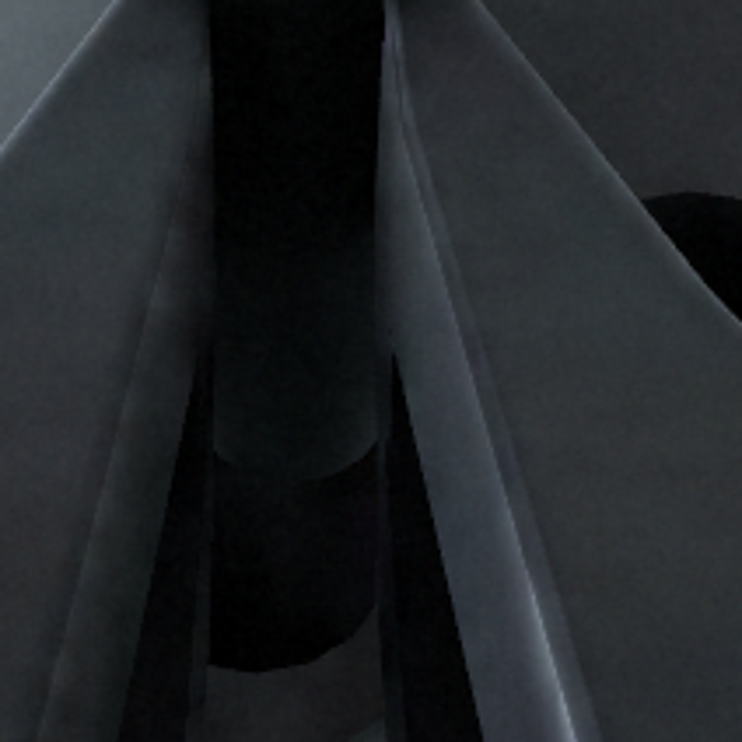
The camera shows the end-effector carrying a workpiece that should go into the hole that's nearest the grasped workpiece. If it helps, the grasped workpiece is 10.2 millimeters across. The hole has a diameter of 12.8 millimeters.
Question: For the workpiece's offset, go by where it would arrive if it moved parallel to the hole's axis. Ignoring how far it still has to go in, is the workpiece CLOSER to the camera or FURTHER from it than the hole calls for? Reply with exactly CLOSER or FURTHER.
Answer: FURTHER
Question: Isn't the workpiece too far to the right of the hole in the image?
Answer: Yes
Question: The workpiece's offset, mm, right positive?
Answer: 2 mm
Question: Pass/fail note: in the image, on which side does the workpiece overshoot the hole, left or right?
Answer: Right
